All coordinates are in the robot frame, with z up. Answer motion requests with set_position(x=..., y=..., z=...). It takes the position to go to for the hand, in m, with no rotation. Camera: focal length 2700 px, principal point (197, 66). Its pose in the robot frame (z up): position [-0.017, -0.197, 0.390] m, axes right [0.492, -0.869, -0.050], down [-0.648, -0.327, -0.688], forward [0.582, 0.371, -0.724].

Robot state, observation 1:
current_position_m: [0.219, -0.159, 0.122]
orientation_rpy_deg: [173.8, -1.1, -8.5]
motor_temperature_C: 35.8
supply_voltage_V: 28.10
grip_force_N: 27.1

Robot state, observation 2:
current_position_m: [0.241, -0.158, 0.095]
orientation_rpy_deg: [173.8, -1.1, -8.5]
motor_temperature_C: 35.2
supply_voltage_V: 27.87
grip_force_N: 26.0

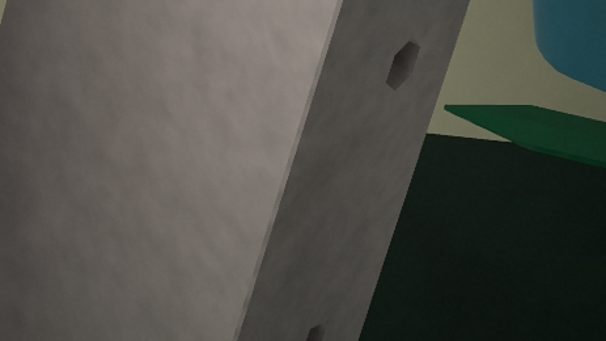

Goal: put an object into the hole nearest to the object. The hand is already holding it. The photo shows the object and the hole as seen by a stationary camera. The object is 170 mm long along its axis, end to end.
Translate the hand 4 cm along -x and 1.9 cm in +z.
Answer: set_position(x=0.201, y=-0.158, z=0.114)
